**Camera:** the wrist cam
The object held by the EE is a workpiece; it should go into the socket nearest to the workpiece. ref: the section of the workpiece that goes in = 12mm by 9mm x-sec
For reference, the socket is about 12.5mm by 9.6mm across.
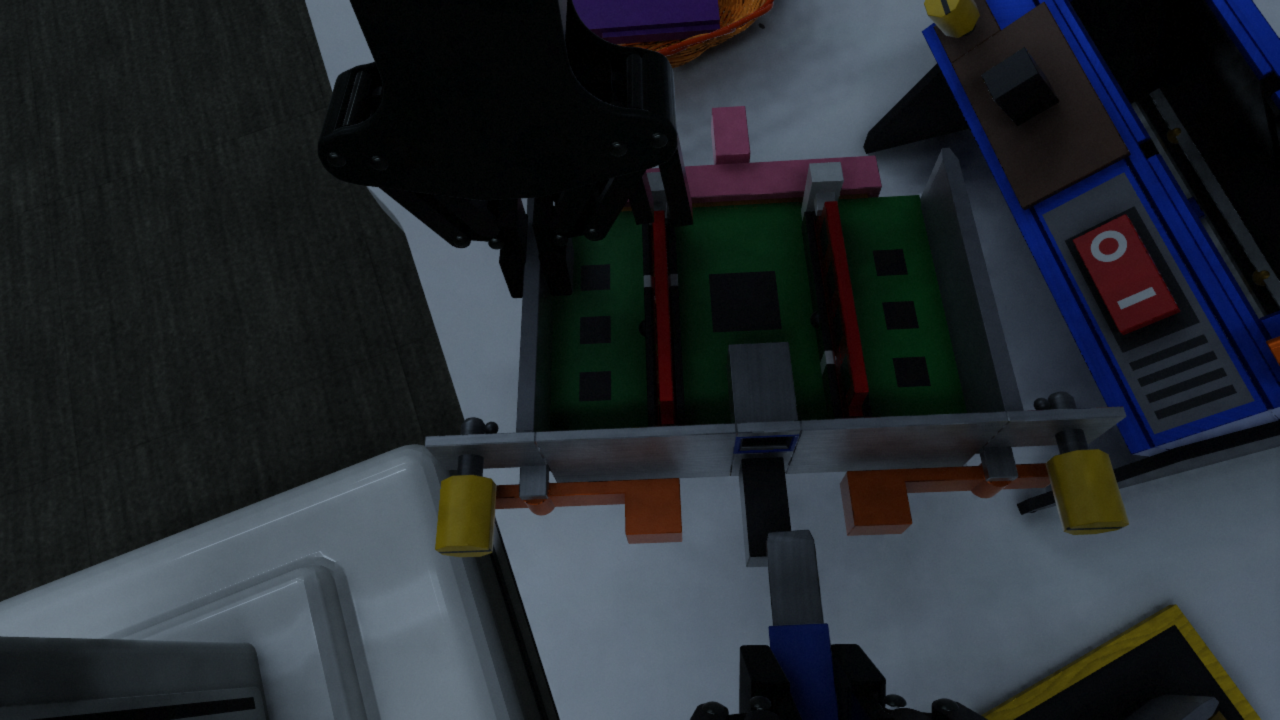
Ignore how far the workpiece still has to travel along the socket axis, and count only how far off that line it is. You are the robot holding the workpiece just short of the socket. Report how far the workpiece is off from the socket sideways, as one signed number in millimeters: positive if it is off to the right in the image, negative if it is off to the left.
+4 mm
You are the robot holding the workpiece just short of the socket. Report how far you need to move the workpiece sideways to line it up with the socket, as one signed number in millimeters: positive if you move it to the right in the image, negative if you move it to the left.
-4 mm
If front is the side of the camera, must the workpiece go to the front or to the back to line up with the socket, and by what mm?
To the back, 2 mm.
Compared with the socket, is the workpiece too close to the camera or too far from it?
Too close
